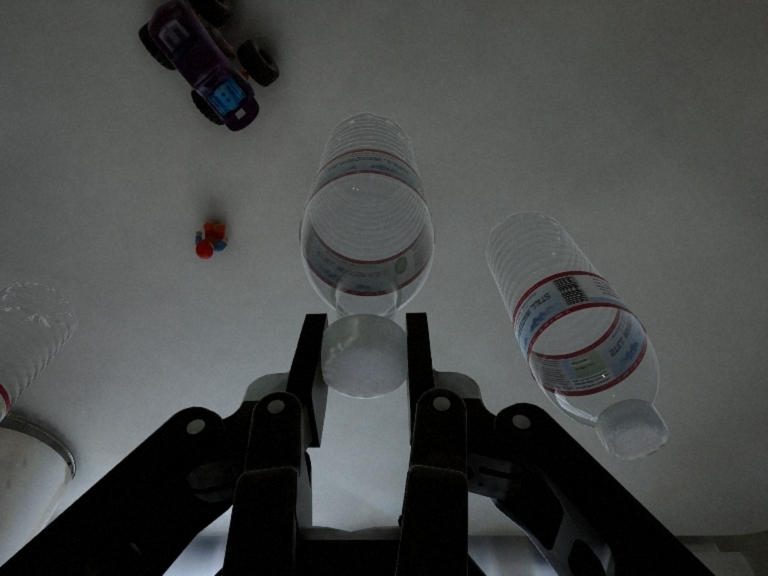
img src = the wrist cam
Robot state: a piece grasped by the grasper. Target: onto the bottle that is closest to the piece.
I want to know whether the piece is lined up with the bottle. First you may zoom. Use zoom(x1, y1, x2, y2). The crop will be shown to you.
zoom(250, 210, 450, 410)
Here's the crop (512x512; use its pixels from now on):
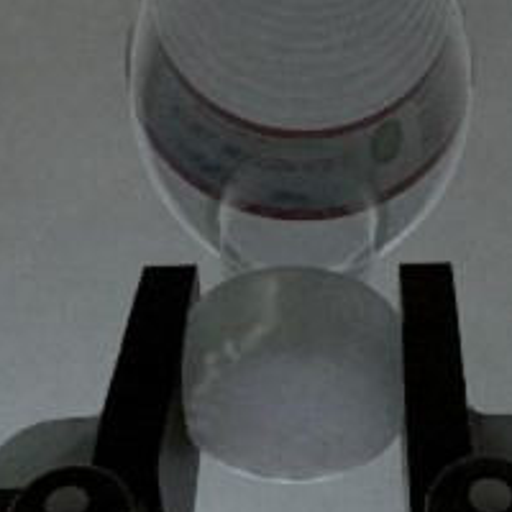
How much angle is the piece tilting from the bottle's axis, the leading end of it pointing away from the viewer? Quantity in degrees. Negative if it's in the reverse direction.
-7
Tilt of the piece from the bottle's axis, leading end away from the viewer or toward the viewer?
toward
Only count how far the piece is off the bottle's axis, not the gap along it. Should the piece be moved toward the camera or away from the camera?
away from the camera
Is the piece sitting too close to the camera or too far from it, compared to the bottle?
Too close
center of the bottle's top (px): (296, 258)
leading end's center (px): (294, 345)
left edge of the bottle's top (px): (217, 255)
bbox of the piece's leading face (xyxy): [181, 262, 406, 419]
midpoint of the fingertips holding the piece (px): (297, 318)
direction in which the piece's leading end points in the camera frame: [0.00, -0.64, 0.77]
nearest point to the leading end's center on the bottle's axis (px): (292, 361)
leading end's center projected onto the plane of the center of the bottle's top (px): (298, 244)
